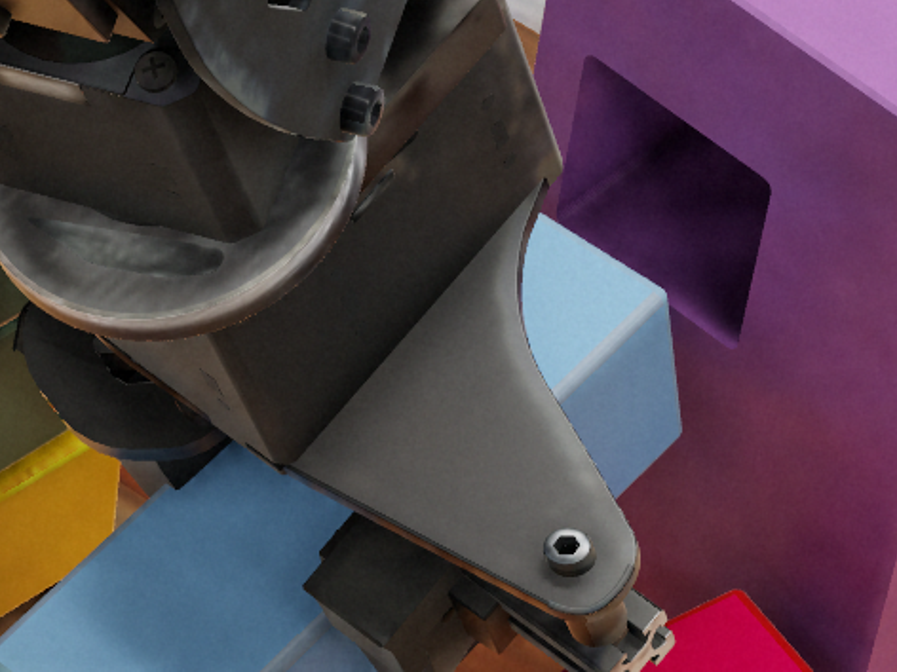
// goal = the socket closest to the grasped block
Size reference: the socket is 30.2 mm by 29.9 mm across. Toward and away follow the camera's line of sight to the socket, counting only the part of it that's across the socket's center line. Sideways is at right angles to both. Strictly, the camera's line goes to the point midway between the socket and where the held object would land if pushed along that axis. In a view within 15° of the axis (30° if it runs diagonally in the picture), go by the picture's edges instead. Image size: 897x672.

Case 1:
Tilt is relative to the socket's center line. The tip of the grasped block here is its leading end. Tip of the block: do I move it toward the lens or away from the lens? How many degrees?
Away from the lens, 9°
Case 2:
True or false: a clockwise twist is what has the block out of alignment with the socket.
False
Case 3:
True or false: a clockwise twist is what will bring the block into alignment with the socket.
True
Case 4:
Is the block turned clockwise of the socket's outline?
No.
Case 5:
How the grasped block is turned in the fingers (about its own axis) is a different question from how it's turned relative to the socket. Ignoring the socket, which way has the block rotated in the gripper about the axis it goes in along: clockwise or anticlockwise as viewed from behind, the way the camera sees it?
anticlockwise
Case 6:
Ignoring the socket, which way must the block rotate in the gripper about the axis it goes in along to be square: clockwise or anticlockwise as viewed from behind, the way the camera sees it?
clockwise
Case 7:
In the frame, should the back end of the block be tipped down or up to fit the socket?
up
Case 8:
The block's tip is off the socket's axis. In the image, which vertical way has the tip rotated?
Up
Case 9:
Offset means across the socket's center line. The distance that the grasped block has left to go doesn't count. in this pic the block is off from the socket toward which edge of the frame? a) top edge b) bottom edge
b
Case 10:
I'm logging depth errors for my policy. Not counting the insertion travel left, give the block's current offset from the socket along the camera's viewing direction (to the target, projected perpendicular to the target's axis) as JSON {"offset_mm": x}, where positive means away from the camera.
{"offset_mm": 10}
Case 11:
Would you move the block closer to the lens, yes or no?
Yes
